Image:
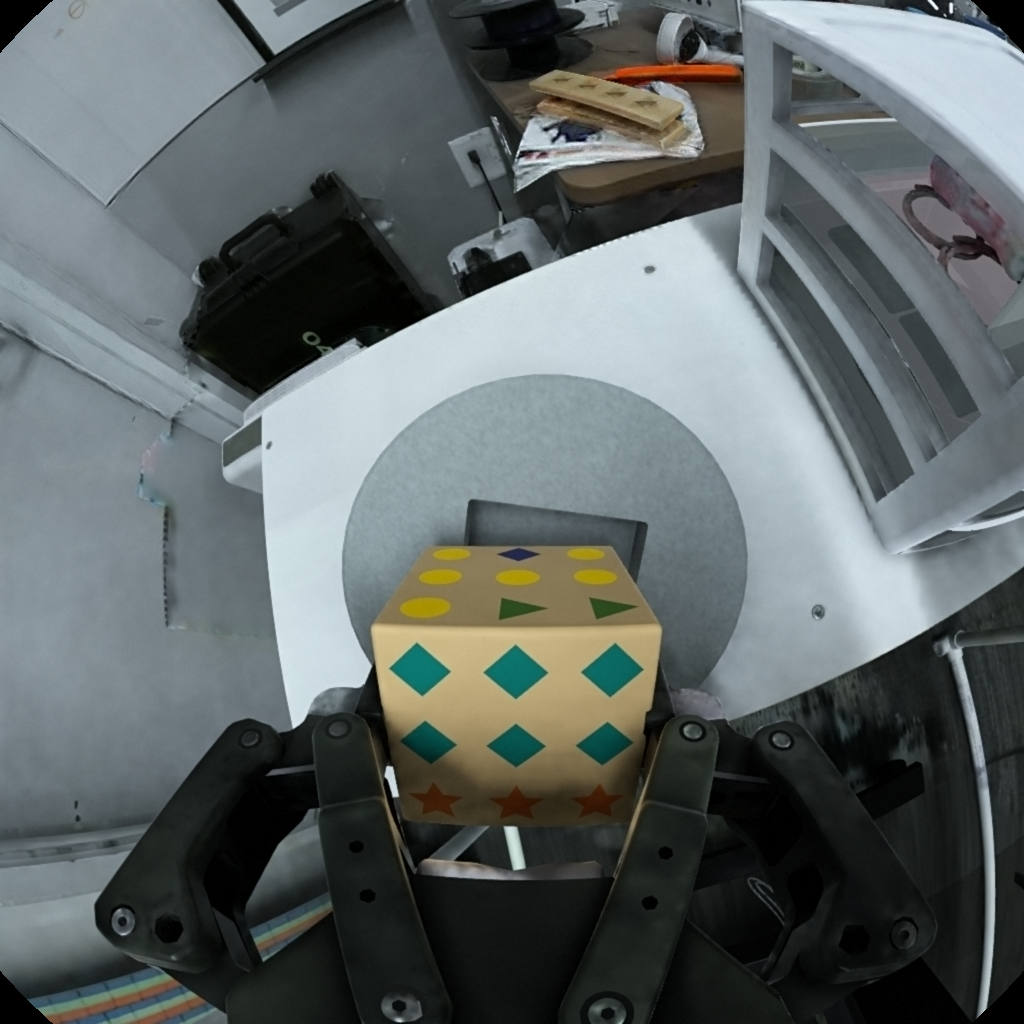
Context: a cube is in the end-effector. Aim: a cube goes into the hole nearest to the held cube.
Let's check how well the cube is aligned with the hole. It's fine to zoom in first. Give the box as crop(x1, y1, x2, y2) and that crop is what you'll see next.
crop(340, 400, 780, 840)
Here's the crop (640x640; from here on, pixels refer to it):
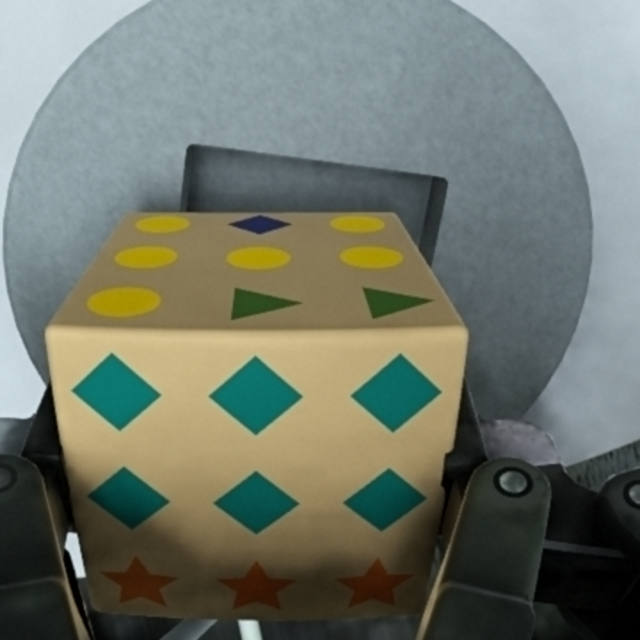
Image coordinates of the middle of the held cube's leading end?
(260, 335)
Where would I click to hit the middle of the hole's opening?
(300, 284)
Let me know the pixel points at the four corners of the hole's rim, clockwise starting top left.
(186, 142), (449, 177), (398, 403), (164, 375)
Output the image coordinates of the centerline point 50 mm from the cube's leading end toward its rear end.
(257, 472)
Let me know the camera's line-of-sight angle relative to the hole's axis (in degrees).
23°
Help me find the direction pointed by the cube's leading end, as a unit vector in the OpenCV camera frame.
[0.03, -0.21, 0.98]
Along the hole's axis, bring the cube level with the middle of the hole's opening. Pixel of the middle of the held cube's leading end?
(262, 308)
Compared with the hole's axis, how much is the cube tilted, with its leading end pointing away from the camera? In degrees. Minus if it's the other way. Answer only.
1
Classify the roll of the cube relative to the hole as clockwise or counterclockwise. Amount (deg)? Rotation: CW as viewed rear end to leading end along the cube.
Counterclockwise, 8°
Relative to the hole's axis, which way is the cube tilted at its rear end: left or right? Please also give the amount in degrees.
Right, 1°
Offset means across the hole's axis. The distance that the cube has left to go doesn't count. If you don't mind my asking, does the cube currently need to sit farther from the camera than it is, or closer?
closer
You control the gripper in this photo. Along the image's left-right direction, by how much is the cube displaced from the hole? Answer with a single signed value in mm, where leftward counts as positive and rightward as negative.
+9.1 mm
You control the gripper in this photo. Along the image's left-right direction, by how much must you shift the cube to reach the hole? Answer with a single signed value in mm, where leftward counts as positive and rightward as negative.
-9.1 mm
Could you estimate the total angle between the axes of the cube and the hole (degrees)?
1°
